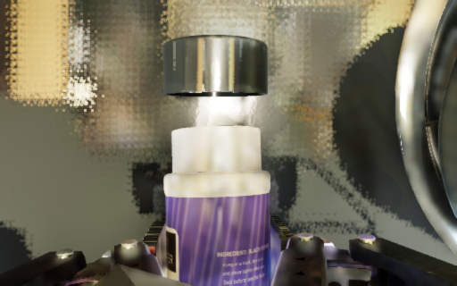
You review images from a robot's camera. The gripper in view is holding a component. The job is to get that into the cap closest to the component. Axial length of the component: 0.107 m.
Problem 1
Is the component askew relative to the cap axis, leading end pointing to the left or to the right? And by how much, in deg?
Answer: Left, 1 degree
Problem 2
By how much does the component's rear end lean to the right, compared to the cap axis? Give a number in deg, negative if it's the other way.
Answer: 1
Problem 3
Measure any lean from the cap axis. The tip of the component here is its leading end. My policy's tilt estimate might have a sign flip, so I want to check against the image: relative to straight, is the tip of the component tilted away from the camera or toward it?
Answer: The tip is tilted away from the camera.
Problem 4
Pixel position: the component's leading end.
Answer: (216, 130)
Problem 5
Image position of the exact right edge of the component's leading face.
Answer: (259, 129)
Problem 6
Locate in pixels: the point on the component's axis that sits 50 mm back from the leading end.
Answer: (218, 247)
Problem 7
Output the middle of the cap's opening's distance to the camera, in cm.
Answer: 15.3 cm
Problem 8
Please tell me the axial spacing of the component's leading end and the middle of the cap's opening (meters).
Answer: 0.0156 m
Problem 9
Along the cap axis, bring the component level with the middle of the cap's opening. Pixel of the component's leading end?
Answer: (216, 94)
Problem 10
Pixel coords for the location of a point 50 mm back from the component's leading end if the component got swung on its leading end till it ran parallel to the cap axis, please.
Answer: (216, 242)
